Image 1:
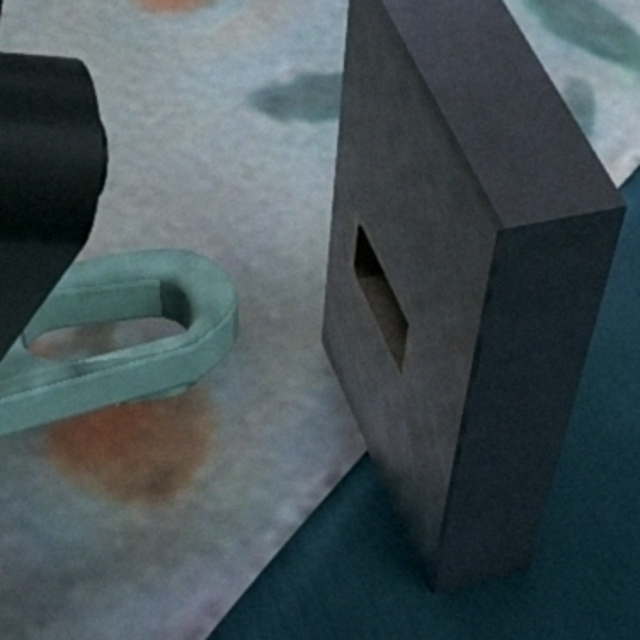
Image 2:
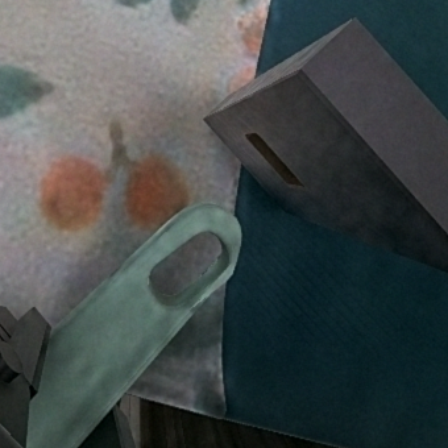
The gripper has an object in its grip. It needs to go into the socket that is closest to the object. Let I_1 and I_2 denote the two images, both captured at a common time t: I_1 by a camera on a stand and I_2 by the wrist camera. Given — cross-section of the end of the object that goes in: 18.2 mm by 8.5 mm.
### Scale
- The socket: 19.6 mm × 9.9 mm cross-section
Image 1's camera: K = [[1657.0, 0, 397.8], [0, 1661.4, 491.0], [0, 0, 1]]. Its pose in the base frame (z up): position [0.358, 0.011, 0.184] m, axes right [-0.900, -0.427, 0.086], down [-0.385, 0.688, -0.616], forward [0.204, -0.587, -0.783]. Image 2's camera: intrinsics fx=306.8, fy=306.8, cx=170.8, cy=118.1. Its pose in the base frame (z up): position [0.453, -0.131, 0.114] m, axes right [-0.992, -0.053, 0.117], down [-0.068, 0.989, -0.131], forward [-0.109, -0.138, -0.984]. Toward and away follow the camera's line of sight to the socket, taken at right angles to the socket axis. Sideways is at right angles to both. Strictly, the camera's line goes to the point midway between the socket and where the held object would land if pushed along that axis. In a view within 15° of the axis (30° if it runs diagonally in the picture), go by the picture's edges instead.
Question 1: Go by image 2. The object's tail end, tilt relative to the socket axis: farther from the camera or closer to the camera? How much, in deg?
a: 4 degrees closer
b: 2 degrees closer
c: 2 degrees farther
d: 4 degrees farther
c

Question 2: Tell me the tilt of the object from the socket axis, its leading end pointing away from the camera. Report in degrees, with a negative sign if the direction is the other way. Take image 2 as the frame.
-2

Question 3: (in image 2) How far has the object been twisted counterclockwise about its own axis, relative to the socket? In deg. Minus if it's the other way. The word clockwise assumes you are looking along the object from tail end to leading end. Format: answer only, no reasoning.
+1

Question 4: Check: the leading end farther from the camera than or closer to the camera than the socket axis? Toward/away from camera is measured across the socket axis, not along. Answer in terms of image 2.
closer

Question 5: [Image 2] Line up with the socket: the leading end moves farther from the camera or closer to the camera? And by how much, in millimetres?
farther, 5 mm

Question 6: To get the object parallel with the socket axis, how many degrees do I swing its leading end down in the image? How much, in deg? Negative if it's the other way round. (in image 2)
0
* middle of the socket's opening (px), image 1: [379, 295]
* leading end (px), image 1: [235, 299]
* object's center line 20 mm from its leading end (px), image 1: [78, 334]
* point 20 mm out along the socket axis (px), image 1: [232, 324]
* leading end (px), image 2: [230, 212]
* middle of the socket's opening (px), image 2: [272, 159]
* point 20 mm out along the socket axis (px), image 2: [222, 208]
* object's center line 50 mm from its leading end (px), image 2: [79, 365]
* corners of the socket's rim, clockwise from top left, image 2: [243, 134], [256, 132], [305, 186], [286, 183]
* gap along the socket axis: 20 mm
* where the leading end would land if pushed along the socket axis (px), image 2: [282, 160]
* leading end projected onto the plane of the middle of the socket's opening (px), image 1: [384, 271]

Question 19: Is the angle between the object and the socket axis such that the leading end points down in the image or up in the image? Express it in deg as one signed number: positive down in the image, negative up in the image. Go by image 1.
-1

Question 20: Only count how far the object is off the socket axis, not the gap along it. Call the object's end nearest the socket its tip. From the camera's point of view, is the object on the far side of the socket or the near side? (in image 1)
The near side

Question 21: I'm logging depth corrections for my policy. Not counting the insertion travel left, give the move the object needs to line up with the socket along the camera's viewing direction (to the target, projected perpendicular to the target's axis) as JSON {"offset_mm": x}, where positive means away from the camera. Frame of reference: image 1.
{"offset_mm": 4}
